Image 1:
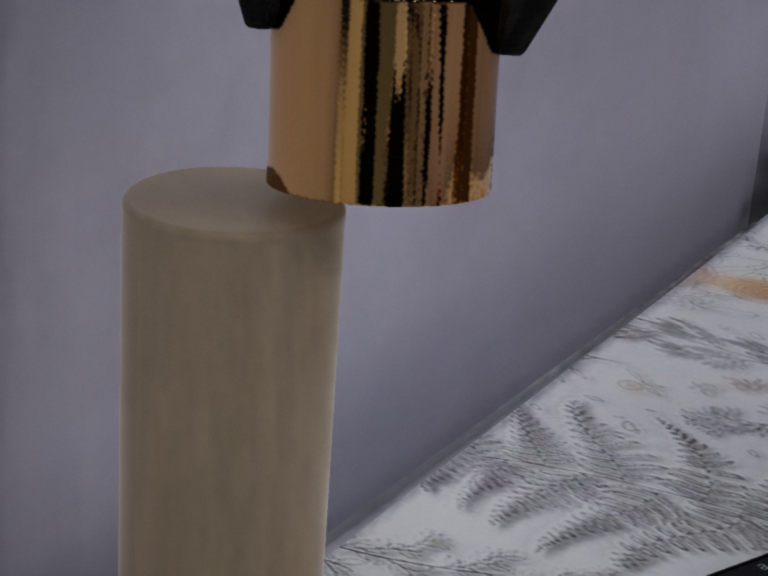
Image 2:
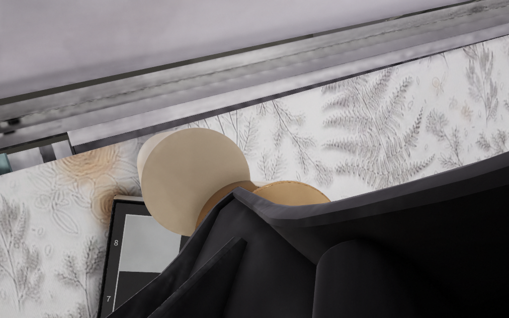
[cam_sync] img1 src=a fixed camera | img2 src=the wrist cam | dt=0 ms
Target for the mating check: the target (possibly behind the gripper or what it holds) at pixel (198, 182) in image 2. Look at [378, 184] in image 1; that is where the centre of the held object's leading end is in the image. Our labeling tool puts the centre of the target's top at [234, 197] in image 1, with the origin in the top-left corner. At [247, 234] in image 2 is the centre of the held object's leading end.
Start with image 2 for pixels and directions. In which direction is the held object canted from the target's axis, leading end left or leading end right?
left

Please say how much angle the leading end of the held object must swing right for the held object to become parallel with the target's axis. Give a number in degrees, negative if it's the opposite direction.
3.7

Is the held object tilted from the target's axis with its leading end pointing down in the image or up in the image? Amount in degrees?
down, 5.9°

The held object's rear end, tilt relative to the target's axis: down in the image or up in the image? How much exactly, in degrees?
up, 5.9°

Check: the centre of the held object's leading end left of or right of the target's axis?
right

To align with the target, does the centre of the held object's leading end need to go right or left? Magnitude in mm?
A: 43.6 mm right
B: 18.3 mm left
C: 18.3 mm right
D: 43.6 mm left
B

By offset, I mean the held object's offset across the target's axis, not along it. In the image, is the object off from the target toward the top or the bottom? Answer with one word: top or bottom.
bottom

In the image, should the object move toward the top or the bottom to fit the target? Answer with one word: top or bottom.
top

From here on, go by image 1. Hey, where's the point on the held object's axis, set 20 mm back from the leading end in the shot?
[383, 79]

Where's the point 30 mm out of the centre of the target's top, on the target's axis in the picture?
[239, 43]

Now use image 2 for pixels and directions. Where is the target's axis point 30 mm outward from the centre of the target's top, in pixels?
[214, 193]

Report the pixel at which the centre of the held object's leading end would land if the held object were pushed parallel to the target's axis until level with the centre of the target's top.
[243, 231]

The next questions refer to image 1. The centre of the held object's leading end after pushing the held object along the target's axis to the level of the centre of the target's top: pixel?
[377, 210]

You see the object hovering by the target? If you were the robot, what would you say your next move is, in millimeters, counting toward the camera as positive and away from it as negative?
-3.4 mm
